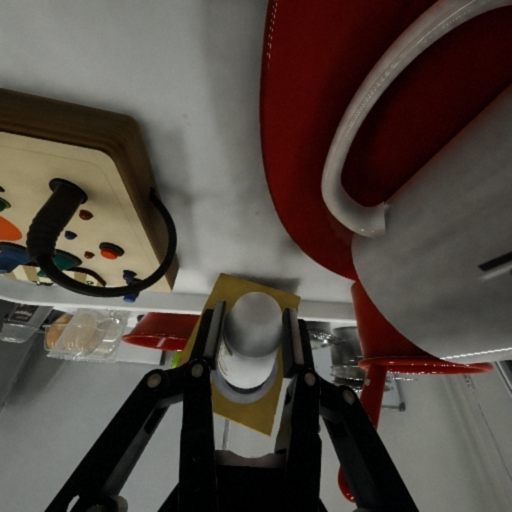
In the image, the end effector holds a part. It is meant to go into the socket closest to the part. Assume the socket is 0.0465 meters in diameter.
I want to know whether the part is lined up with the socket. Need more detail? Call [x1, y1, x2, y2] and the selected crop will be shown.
[180, 280, 310, 410]
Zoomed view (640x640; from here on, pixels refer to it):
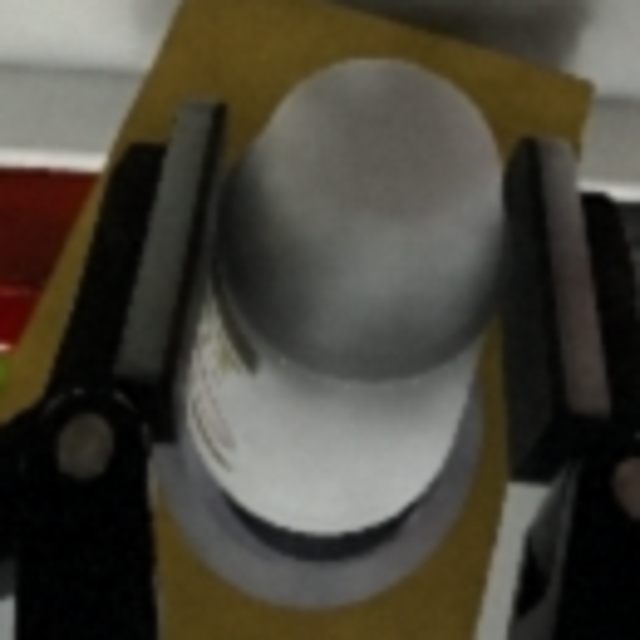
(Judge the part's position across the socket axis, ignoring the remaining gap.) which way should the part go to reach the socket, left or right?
left
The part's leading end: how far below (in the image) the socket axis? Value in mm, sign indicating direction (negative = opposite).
-3.4
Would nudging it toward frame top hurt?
Yes
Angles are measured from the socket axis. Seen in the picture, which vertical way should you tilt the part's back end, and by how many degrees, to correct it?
Down, 15°
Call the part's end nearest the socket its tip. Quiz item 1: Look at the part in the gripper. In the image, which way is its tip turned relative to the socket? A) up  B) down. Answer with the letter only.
B
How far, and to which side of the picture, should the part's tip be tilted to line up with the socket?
8° to the right
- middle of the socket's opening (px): (317, 405)
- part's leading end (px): (324, 376)
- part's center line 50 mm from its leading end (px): (366, 222)
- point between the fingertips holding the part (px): (368, 147)
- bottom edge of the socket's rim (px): (313, 570)
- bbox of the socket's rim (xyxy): [182, 262, 453, 570]
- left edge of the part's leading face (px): (186, 368)
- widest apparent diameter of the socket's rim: 308 px
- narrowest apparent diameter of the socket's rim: 271 px
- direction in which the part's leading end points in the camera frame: [-0.14, 0.74, 0.66]
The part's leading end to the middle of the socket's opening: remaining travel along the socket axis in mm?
Unclear when looking along the axis: about 0 to 17 mm. A side view would settle it.
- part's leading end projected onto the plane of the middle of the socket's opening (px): (326, 382)
